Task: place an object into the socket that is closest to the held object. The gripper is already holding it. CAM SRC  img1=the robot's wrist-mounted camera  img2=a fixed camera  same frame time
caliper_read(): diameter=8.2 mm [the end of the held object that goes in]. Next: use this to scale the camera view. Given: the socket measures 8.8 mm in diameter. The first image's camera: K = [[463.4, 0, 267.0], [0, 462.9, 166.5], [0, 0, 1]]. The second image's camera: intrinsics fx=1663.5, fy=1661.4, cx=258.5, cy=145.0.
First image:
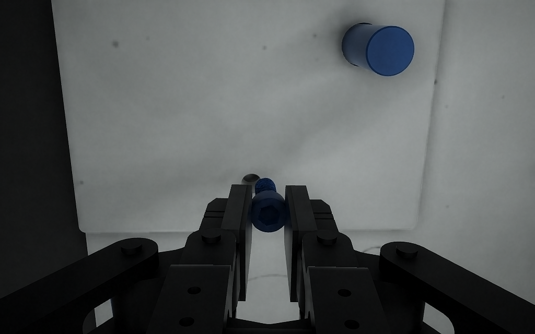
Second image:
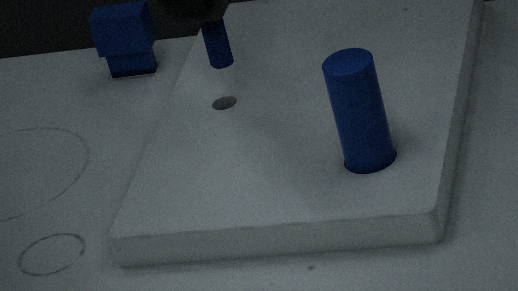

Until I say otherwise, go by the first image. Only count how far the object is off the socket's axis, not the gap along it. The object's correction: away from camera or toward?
Away from the camera.
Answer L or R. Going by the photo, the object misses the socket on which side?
R
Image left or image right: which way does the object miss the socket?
Image right
